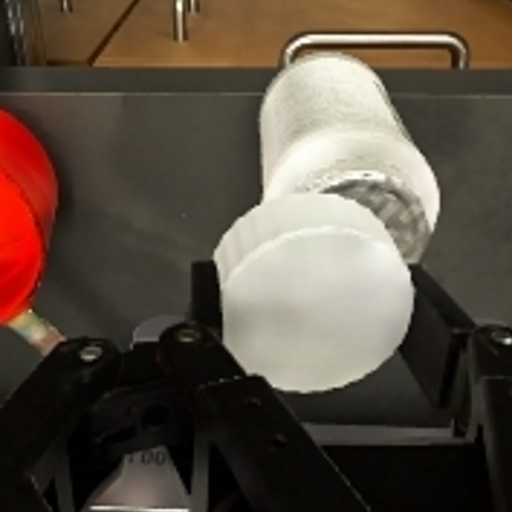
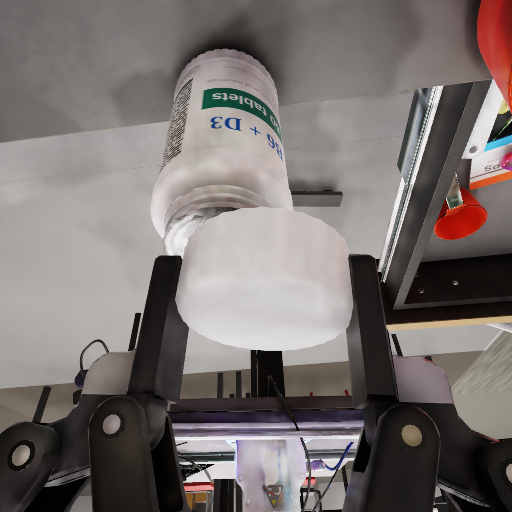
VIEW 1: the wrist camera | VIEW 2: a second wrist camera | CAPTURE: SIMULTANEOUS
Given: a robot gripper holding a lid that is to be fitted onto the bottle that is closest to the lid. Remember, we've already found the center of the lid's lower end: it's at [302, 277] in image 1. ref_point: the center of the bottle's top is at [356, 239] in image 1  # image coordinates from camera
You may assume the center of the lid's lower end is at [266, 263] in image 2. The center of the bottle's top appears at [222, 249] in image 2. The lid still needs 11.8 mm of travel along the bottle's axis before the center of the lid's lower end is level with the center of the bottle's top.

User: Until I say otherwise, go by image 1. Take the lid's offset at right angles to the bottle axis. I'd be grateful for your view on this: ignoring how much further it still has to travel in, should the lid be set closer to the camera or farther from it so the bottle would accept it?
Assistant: closer
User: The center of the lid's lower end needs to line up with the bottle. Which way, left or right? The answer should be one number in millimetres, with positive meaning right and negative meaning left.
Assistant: 16.4
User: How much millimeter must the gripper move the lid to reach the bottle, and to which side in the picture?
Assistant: 16.4 mm to the right
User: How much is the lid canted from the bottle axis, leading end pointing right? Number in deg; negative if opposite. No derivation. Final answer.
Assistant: -6
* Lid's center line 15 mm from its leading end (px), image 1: [312, 308]
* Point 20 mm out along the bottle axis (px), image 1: [366, 279]
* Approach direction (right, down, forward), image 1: [0.05, -0.55, 0.83]
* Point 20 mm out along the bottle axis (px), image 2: [220, 298]
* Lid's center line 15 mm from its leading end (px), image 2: [264, 305]
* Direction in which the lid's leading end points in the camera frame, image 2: [0.06, -0.81, 0.58]
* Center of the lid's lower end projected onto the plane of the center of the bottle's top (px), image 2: [265, 235]
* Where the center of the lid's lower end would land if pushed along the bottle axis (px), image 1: [299, 253]
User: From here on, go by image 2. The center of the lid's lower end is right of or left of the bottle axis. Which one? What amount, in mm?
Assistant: Right, 14.7 mm
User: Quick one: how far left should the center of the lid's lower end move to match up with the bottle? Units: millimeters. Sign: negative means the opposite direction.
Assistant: 14.7
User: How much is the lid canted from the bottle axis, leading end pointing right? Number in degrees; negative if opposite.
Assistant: 5
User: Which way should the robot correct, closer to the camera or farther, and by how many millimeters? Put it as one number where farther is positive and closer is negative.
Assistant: +7.3 mm
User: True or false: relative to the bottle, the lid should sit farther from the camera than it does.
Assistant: True
